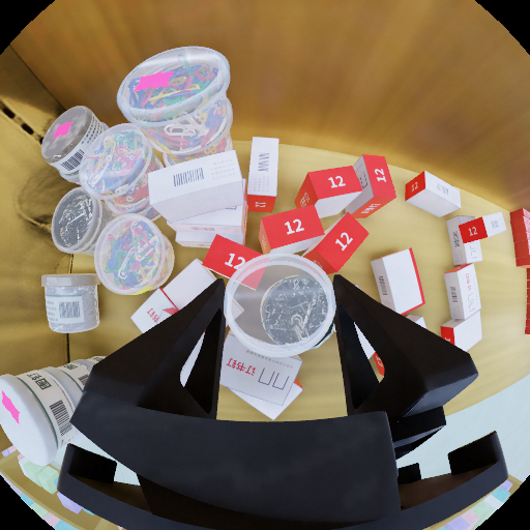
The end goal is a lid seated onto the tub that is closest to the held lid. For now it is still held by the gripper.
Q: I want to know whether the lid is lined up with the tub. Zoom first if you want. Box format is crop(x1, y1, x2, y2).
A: crop(170, 210, 420, 460)
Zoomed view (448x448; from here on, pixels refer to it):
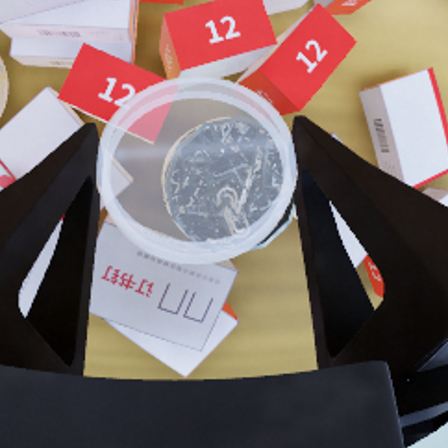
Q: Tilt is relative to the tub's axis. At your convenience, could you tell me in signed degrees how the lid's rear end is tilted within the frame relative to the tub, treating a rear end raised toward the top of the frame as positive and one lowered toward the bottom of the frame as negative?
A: +29.2°
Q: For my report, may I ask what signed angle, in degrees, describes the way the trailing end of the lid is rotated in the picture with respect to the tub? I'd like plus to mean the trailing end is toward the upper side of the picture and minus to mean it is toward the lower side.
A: +29.2°
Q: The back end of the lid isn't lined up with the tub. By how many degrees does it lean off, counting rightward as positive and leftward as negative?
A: -6.1°
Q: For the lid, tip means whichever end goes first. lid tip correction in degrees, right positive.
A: -6.1
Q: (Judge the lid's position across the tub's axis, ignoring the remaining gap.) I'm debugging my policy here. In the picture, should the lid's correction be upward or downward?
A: Downward
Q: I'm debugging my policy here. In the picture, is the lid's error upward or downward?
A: Upward
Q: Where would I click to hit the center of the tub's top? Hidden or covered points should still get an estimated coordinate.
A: (236, 186)
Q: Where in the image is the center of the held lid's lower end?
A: (196, 169)
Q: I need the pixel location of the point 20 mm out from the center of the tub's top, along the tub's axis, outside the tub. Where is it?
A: (250, 192)
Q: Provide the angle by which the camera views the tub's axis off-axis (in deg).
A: 13.5
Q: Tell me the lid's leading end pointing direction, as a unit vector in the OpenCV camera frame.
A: [0.06, 0.59, 0.81]
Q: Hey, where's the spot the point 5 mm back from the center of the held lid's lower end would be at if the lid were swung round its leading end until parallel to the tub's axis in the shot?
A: (198, 170)
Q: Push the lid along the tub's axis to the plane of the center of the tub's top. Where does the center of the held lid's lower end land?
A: (188, 165)
